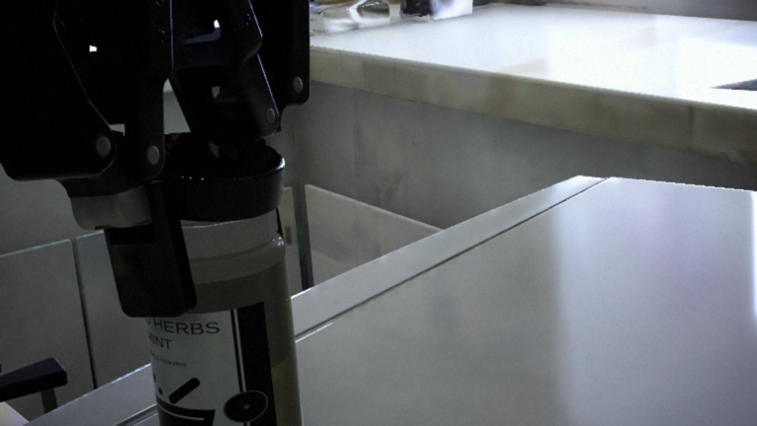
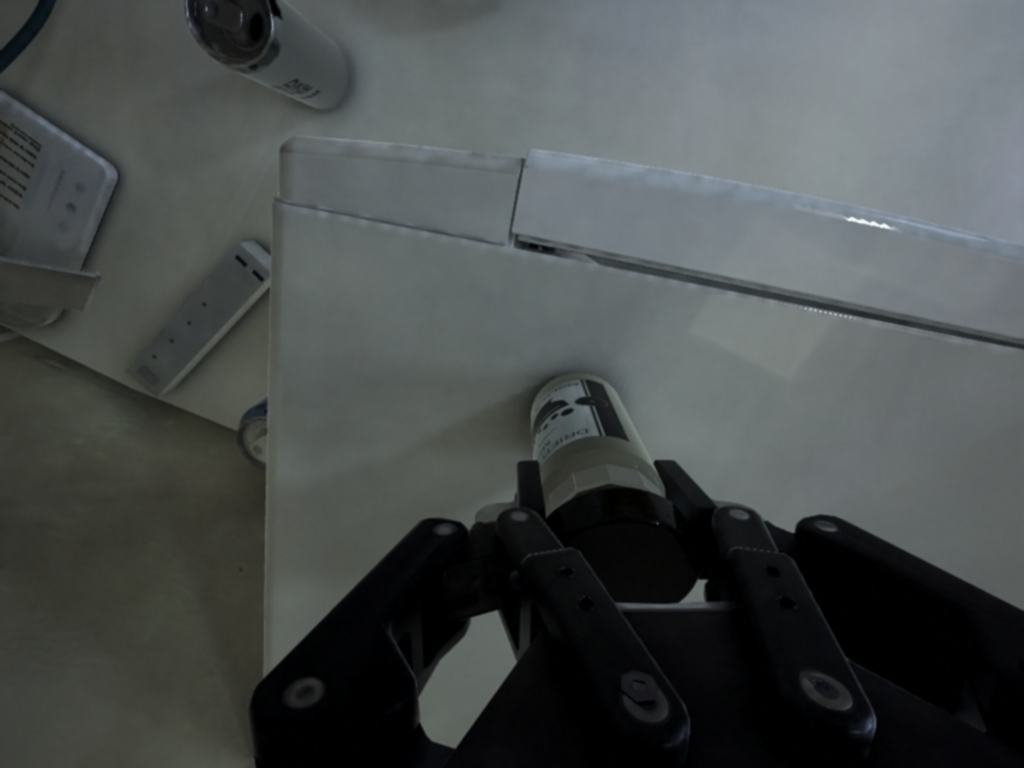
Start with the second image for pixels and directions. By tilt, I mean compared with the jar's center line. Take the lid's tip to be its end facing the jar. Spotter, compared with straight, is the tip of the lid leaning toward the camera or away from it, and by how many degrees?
Toward the camera, 10°
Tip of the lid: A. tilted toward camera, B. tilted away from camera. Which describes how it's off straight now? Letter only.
A
